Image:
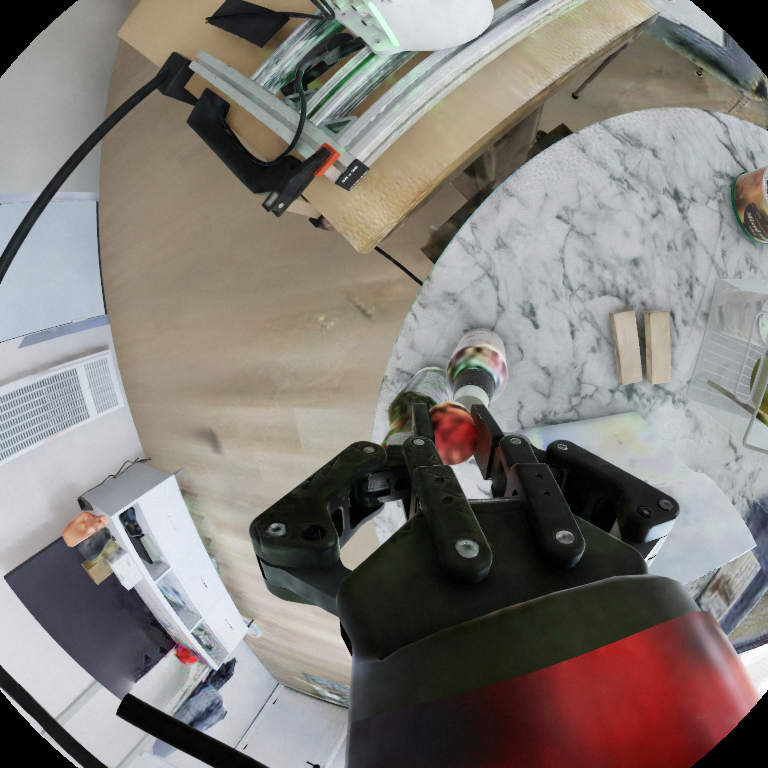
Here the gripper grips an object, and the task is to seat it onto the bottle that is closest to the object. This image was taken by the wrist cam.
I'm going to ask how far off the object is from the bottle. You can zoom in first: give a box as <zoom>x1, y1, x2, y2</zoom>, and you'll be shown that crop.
<zoom>400, 360, 520, 480</zoom>
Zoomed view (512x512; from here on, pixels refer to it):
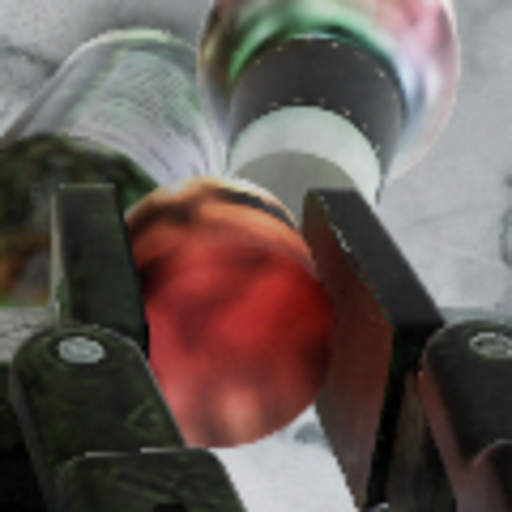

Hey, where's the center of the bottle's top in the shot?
(292, 226)

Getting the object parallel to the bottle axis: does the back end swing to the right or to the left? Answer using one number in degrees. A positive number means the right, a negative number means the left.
-17

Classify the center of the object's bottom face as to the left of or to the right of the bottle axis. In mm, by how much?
9.2 mm left

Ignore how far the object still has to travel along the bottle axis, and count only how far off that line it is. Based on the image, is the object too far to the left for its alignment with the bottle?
Yes

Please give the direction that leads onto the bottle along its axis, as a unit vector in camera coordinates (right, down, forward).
[0.31, -0.29, 0.90]

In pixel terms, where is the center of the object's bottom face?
(203, 272)

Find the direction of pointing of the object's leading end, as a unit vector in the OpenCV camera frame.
[0.02, -0.31, 0.95]

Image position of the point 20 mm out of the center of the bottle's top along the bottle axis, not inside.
(278, 289)

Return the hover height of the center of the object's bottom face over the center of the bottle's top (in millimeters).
21.9

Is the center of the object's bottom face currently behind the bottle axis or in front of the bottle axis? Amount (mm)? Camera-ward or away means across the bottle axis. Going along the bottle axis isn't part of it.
0.3 mm in front

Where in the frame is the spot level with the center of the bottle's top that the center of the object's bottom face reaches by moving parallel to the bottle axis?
(226, 205)

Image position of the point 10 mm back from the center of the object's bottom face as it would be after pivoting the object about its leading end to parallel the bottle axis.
(190, 308)

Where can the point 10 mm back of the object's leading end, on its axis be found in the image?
(216, 309)
